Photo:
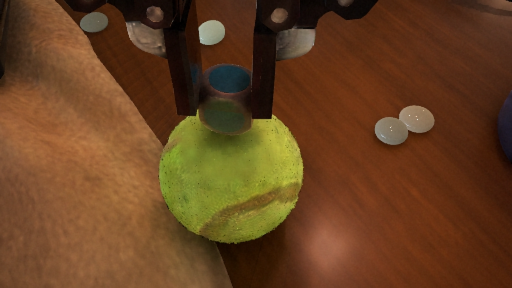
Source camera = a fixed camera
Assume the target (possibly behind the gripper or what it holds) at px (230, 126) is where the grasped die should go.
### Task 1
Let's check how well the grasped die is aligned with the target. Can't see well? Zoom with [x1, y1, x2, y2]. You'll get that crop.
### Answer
[170, 70, 280, 180]
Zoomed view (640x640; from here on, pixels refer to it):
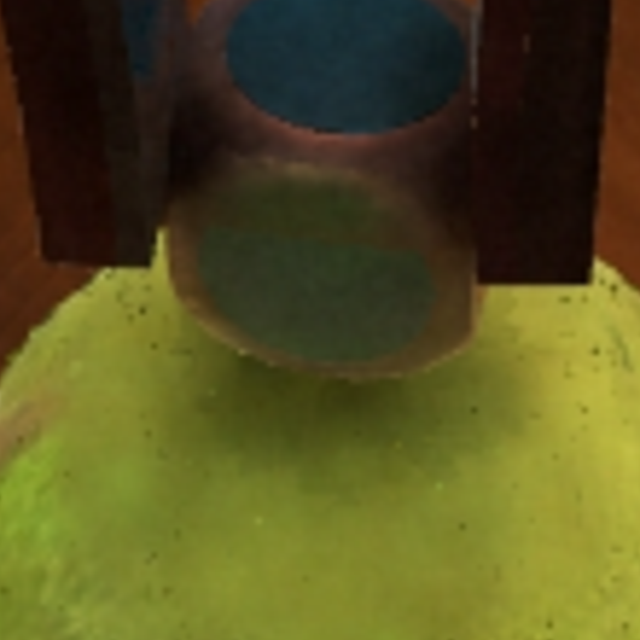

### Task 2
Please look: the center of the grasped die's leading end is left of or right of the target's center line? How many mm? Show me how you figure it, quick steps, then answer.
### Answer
Leading end at (341,279), target at (350,329)
Gap along the axis ≈ 5.2 mm
Pushed straight on, it lands at (343,329)
Its miss has a component of 7.5 px left
Scale that way ≈ 14.54 px/mm
Offset = 7.5 / 14.54 = 0.5 mm
So: left, 0.5 mm

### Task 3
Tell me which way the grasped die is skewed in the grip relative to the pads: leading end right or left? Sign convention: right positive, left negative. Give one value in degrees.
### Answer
-1

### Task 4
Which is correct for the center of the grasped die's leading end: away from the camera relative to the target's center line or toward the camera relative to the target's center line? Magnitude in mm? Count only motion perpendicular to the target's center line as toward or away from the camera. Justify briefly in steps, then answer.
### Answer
Leading end at (341,279), target at (350,329)
Gap along the axis ≈ 5.2 mm
Pushed straight on, it lands at (343,329)
Its miss has a component of 0.2 px toward the camera
Scale that way ≈ 10.95 px/mm
Offset = 0.2 / 10.95 = 0.0 mm
So: 0.0 mm
